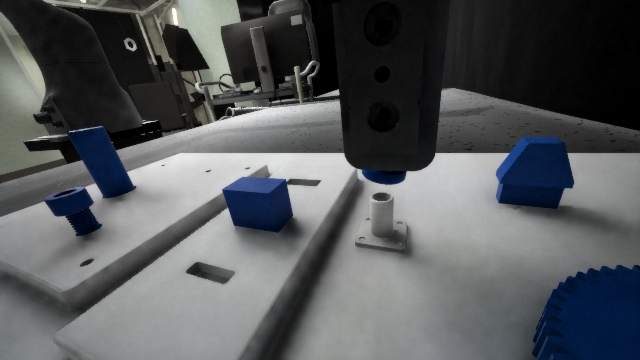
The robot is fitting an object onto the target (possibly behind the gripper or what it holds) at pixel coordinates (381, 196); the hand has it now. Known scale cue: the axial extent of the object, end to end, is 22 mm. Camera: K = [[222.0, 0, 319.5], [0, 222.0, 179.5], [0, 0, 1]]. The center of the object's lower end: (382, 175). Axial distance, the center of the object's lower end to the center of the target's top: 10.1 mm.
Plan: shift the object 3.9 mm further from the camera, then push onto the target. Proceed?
No. Tilt the object's rear end 9° to the left, pivoting on its lower end. Then make that move, and guide it straight on.
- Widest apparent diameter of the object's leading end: 44 px
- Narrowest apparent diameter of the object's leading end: 18 px
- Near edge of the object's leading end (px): (382, 184)
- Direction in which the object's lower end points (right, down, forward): [-0.03, 0.89, 0.46]
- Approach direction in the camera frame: [0.12, 0.91, 0.40]
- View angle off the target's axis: 61°
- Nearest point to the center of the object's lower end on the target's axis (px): (381, 170)
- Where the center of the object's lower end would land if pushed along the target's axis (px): (382, 202)
